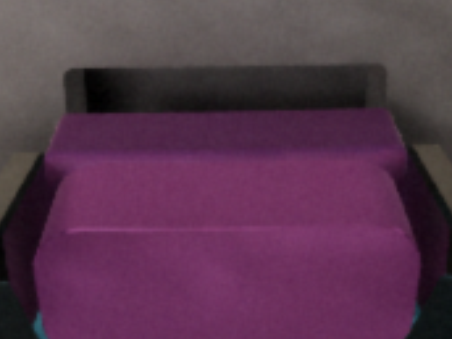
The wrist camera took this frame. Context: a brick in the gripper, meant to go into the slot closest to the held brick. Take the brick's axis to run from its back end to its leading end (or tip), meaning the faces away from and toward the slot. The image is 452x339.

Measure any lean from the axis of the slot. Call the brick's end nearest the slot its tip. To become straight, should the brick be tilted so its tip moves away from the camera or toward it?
It should be tilted so its tip moves away from the camera.
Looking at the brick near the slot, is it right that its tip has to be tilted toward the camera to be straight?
No
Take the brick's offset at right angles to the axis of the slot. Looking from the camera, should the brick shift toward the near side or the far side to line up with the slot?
Near side
